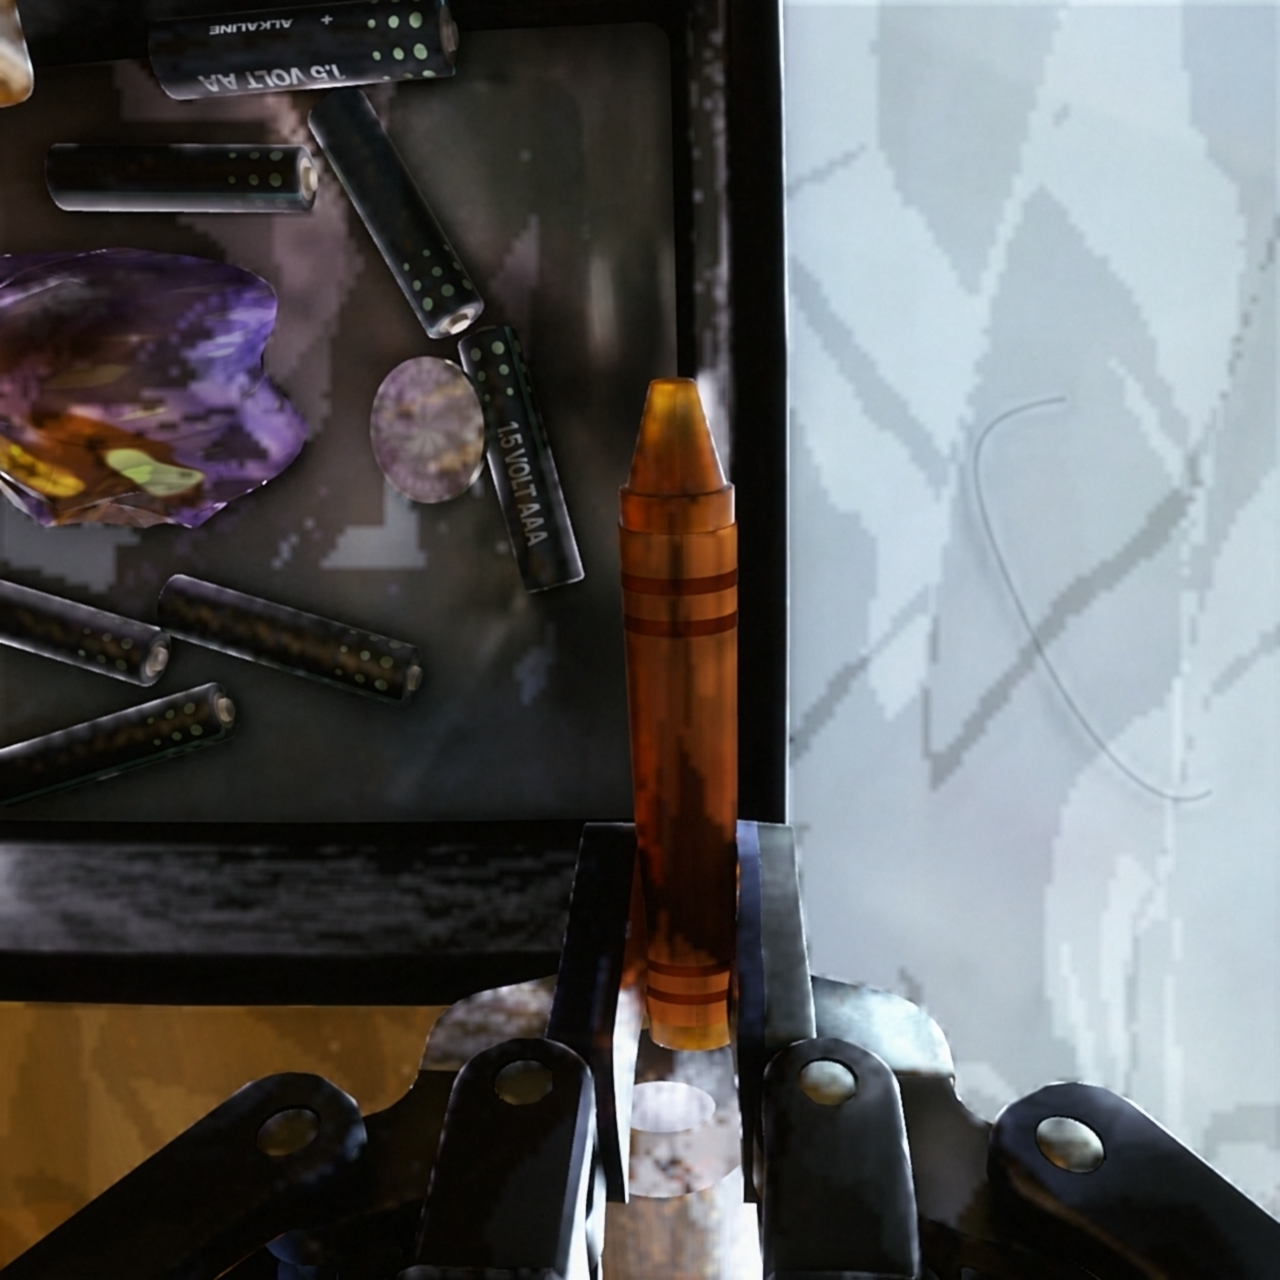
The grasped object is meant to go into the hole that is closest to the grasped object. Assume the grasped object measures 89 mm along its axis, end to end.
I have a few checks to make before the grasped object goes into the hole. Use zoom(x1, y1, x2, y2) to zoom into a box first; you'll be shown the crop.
zoom(450, 750, 930, 1230)
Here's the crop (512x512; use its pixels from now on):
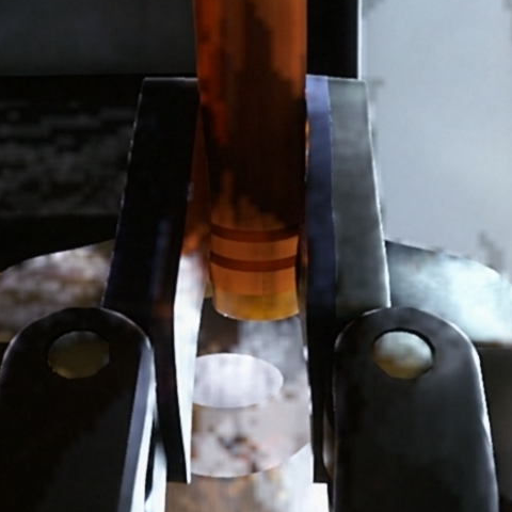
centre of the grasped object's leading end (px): (258, 305)
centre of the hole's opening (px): (226, 380)
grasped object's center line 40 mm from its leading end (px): (251, 48)
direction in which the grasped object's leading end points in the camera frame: [0.04, 0.84, 0.53]
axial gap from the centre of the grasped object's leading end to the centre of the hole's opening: 0.79 cm
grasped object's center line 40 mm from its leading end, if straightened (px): (250, 51)
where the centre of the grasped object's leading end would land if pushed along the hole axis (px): (260, 348)
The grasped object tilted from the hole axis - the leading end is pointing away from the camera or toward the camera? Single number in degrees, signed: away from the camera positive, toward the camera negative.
-1
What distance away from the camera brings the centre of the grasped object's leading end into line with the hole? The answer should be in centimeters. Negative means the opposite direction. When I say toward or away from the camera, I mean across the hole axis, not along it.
-0.45
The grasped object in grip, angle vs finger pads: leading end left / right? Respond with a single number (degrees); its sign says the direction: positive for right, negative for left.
0
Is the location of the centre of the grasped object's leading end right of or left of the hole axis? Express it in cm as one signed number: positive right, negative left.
0.43
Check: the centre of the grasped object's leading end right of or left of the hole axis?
right
